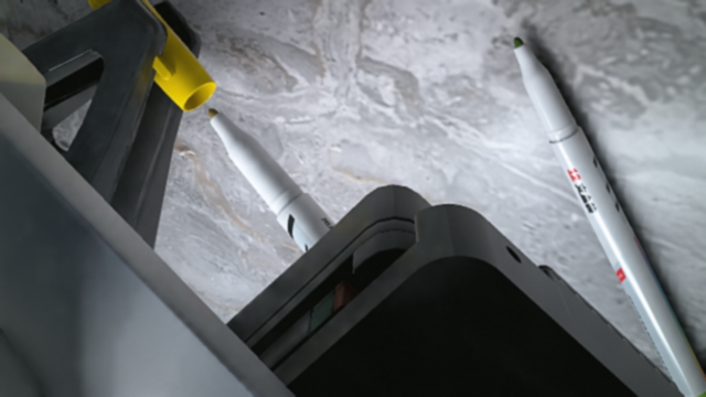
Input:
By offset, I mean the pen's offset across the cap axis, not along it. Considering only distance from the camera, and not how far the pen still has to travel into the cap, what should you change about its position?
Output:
Move it farther from the camera
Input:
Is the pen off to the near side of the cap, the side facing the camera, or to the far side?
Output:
near
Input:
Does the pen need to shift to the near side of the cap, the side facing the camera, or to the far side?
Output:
far
